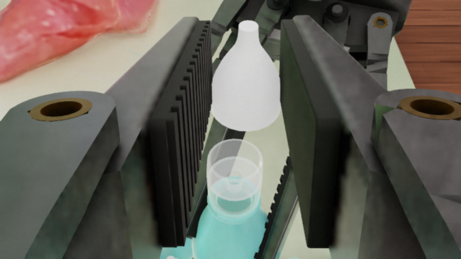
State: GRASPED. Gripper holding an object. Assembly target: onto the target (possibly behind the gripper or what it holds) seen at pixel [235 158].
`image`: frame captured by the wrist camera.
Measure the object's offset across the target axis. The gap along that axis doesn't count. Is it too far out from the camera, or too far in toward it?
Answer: Too far in toward the camera, 7.3 mm.

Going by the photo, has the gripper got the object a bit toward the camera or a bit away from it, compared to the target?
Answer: A bit toward the camera, 7.3 mm.

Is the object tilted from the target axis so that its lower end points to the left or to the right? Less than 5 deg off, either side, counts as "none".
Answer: none
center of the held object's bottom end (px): [245, 105]
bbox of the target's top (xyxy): [207, 138, 262, 181]
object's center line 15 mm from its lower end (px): [247, 63]
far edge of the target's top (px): [235, 138]
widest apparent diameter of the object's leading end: 71 px
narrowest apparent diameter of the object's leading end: 50 px
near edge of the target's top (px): [234, 181]
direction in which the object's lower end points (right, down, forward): [0.00, 0.67, 0.74]
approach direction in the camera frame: [0.00, 0.68, 0.74]
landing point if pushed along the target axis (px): [243, 176]
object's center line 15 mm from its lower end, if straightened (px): [246, 62]
